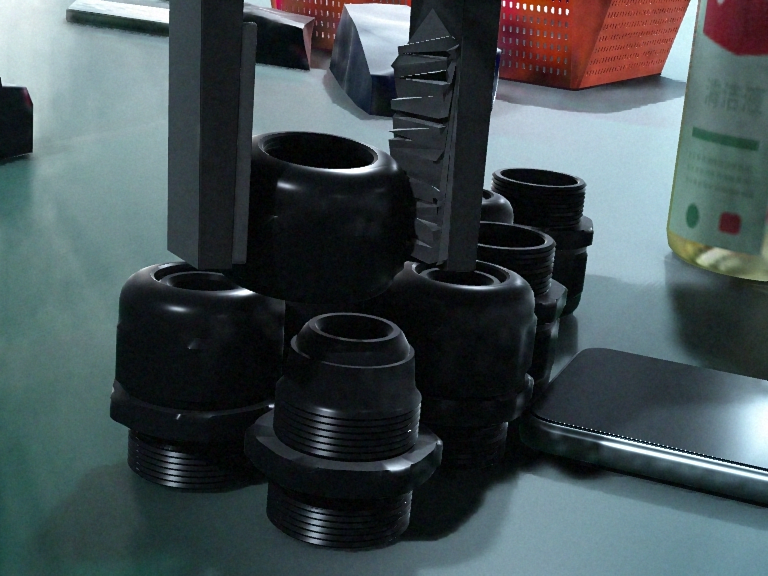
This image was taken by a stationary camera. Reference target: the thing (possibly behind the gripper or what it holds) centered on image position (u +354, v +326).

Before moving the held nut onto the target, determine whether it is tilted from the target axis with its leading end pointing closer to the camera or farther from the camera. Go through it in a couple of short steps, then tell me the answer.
If it were straight, the held nut would be seen about 74° from end-on
It's seen about 69° from end-on
Its top leans 74 - 69 = 5° closer to the camera, so its leading end points farther from the camera
Answer: Farther
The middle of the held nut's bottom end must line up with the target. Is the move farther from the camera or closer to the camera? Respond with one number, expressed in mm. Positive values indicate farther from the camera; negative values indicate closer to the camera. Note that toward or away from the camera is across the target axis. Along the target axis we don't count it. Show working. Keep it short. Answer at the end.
Leading end at (304, 269), target at (354, 326)
Gap along the axis ≈ 13.1 mm
Pushed straight on, it lands at (300, 327)
Its miss has a component of 5.2 px closer to the camera
Scale that way ≈ 1.42 px/mm
Offset = 5.2 / 1.42 = 3.7 mm
Answer: +3.7
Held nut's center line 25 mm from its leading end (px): (317, 157)
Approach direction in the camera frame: [-0.09, 0.96, 0.28]
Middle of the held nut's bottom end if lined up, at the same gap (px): (359, 269)
